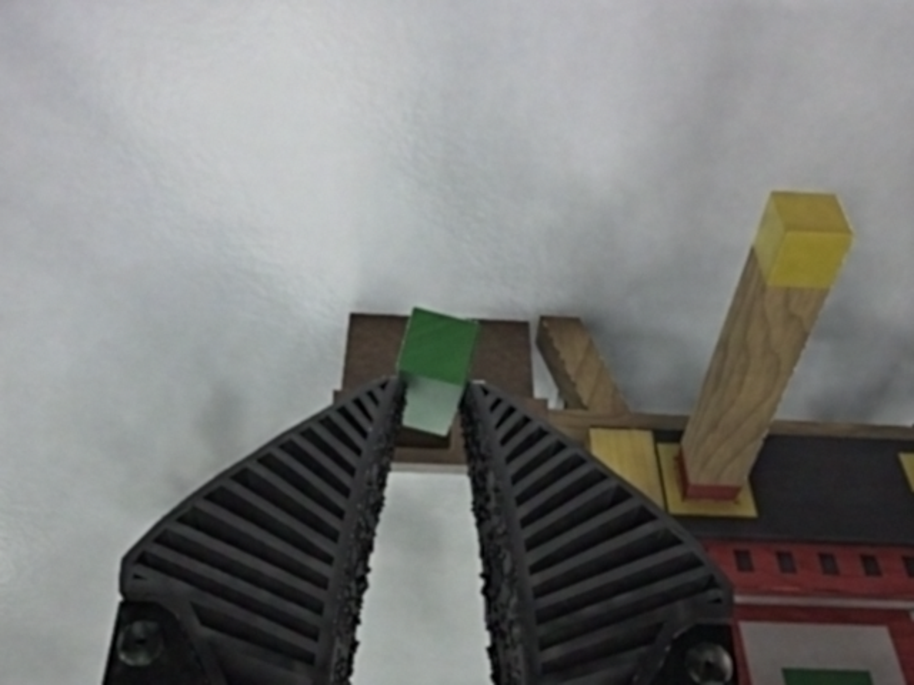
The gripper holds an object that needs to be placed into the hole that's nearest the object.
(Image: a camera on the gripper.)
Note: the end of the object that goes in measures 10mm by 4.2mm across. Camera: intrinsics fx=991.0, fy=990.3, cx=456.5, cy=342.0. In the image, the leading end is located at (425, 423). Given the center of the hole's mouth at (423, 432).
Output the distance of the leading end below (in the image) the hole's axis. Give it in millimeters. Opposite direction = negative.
+2.3

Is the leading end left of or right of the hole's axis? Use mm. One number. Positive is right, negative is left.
-0.1

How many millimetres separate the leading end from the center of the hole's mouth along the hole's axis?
Can't tell exactly from nearly end-on: about 25 to 50 mm. A side view would help.

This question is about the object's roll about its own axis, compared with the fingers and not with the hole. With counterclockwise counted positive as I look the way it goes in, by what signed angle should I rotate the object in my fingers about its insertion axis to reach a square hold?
11.7°

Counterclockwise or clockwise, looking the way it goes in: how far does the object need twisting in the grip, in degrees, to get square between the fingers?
counterclockwise, 11.7 degrees
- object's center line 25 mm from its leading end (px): (428, 404)
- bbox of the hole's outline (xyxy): [393, 414, 452, 450]
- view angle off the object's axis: 8.3°
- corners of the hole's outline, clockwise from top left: (395, 414), (452, 416), (451, 450), (393, 448)

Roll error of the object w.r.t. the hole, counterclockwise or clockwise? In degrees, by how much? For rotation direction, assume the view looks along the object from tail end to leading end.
12.2° clockwise

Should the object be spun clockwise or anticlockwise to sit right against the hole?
anticlockwise
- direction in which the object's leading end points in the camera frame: [-0.05, 0.22, 0.97]
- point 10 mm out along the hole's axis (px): (424, 426)
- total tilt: 0.2°
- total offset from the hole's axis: 2.3 mm
